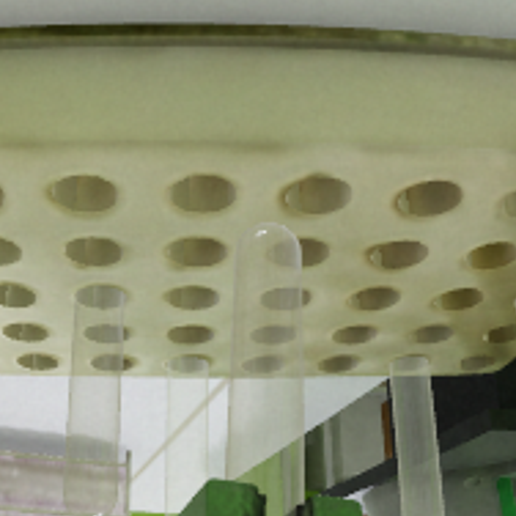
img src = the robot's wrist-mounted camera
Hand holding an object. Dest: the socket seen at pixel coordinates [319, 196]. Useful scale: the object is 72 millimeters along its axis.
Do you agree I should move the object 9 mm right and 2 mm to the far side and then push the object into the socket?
Not yet. Tilt the object's back end 2 degrees right and 8 degrees to the far side, pivoting on its leading end. Then make that move, and slide it straight in.
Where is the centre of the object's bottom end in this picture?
(268, 229)
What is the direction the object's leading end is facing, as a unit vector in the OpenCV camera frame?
[0.05, -0.82, 0.57]
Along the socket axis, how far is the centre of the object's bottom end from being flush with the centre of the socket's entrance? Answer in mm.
8 mm
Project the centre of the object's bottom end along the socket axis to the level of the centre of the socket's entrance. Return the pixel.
(266, 192)
